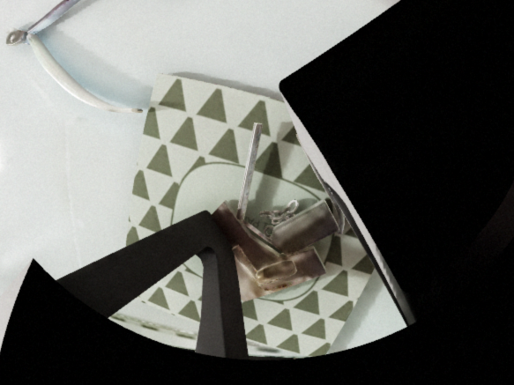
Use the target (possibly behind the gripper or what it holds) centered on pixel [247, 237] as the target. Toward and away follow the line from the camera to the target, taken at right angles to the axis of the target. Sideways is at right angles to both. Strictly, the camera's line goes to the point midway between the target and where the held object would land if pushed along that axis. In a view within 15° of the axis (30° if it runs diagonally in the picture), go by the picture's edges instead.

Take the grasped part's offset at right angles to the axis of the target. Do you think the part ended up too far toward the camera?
Yes
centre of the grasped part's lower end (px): (270, 225)
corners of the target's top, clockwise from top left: (156, 67), (425, 149), (322, 362), (121, 293)
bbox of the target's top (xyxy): [121, 67, 425, 362]
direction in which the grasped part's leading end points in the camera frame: [0.12, -0.26, 0.96]
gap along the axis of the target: 0.8 mm
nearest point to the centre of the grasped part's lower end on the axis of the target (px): (247, 238)
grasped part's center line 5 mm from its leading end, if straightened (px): (269, 230)
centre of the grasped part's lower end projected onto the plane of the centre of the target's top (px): (271, 224)
